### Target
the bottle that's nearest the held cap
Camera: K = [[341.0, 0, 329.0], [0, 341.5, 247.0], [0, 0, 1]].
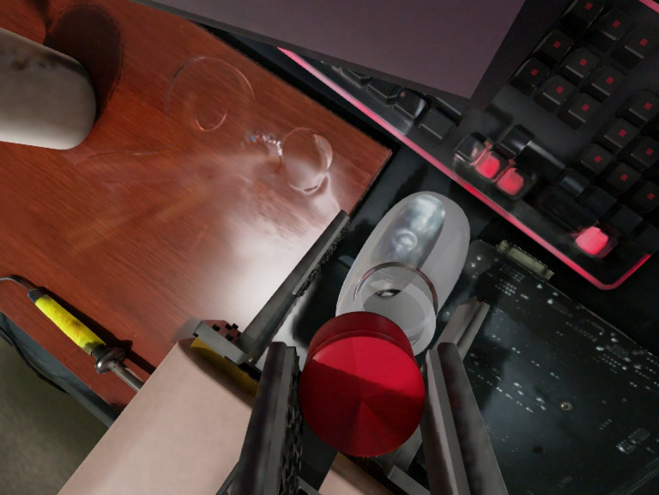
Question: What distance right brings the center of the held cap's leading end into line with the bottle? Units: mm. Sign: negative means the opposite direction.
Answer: 5.6

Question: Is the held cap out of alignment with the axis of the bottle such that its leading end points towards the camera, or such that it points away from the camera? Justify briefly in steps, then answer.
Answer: Leading end at (360, 363)
10 mm back along its center line: (361, 381)
If it were straight, that would be at (354, 381)
The difference has a component of 1.9 px towards the camera
At about 3.63 px/mm, that's 1.9 / 3.63 = 0.5 mm
Its rear end leans asin(0.5 / 10) = 3° that way, so its leading end points away from the camera
Final answer: away

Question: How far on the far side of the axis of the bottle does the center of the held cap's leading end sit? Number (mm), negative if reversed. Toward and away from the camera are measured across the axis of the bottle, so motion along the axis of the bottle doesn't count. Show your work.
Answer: Leading end at (360, 363), bottle at (391, 320)
Gap along the axis ≈ 8.4 mm
Pushed straight on, it lands at (364, 351)
Its miss has a component of 37.5 px away from the camera
Scale that way ≈ 3.14 px/mm
Offset = 37.5 / 3.14 = 11.9 mm
Final answer: 11.9

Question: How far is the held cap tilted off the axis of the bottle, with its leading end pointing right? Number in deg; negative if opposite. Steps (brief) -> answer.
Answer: Leading end at (360, 363)
10 mm back along its center line: (361, 381)
If it were straight, that would be at (354, 381)
The difference has a component of 6.4 px right
At about 4.02 px/mm, that's 6.4 / 4.02 = 1.6 mm
Its rear end leans asin(1.6 / 10) = 9° that way, so its leading end points left
Final answer: -9
